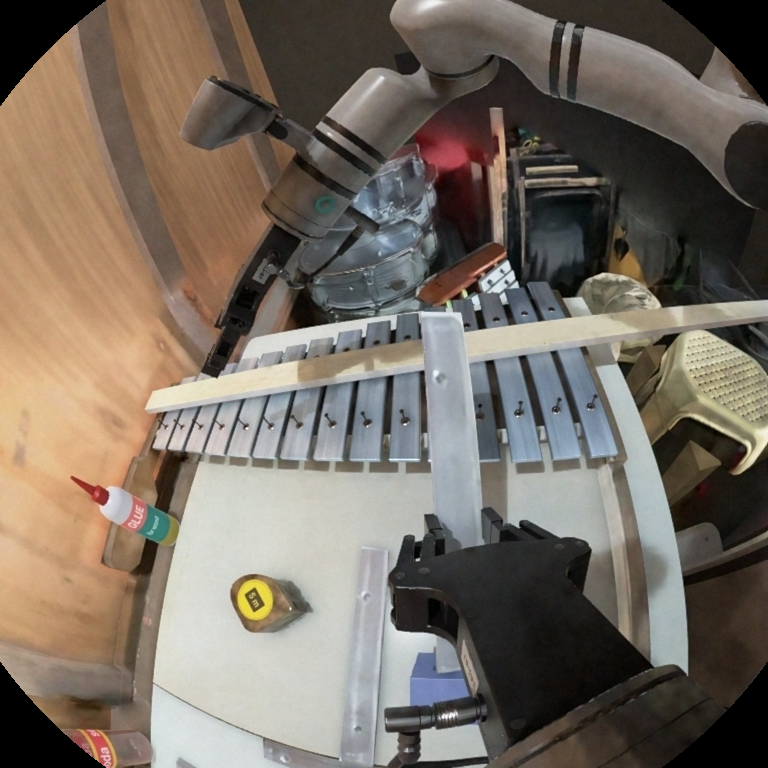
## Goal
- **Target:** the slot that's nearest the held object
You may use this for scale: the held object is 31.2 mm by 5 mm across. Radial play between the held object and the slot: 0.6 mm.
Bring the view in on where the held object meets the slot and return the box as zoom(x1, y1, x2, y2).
zoom(400, 600, 520, 720)
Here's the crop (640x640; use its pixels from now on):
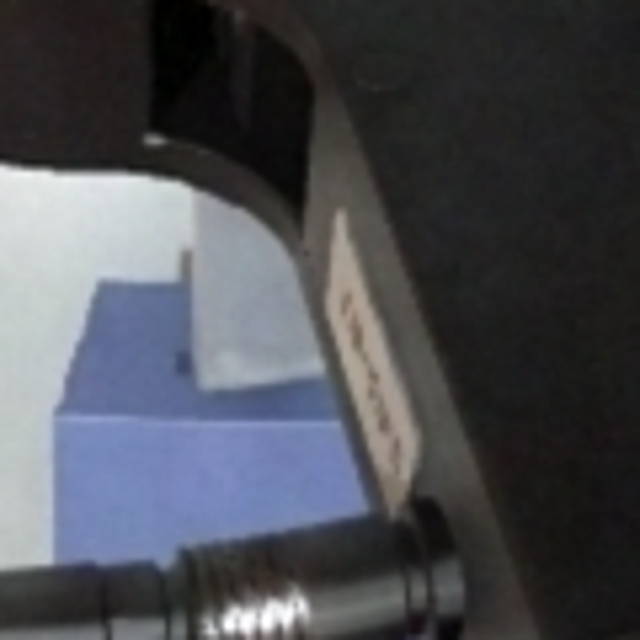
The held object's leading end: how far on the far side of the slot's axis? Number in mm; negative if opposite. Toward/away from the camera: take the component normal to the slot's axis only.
-7.9
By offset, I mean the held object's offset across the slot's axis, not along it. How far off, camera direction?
7.9 mm too close to the camera.
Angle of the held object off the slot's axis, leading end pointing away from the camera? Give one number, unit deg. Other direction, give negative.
-0.1
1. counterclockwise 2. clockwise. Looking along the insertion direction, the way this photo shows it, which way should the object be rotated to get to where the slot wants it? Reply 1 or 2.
2
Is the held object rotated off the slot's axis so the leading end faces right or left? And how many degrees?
0.9° right
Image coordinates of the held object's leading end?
x=322, y=370
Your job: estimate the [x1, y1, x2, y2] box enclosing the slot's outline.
[168, 348, 422, 375]
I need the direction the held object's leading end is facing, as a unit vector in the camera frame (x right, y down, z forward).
[0.05, 0.97, -0.24]
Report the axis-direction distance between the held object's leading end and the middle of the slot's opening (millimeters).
4.5
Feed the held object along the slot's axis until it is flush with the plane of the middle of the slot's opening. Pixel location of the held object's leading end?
x=320, y=396
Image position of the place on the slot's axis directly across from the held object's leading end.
x=297, y=338
